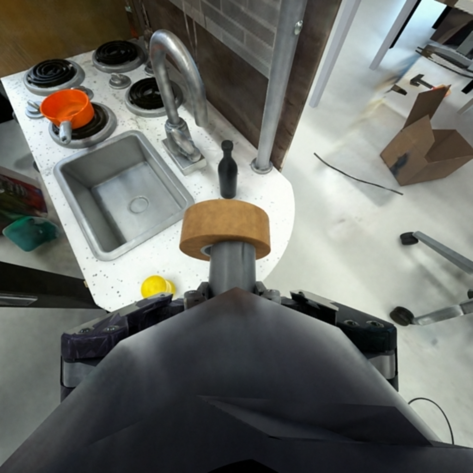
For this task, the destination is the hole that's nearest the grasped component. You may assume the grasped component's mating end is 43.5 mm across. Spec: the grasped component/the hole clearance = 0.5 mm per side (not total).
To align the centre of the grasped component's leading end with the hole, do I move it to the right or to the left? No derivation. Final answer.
left
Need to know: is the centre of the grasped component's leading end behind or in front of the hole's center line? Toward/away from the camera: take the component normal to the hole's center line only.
in front
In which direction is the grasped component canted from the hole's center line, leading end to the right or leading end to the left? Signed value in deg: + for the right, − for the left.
0
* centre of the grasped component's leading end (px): x=233, y=248
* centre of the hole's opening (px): x=225, y=252
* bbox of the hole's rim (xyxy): [204, 245, 246, 257]
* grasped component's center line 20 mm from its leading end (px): x=232, y=268
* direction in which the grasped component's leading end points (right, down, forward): [0.01, -0.92, 0.38]
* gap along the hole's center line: 1.5 mm
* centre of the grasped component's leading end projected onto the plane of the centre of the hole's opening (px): x=233, y=247
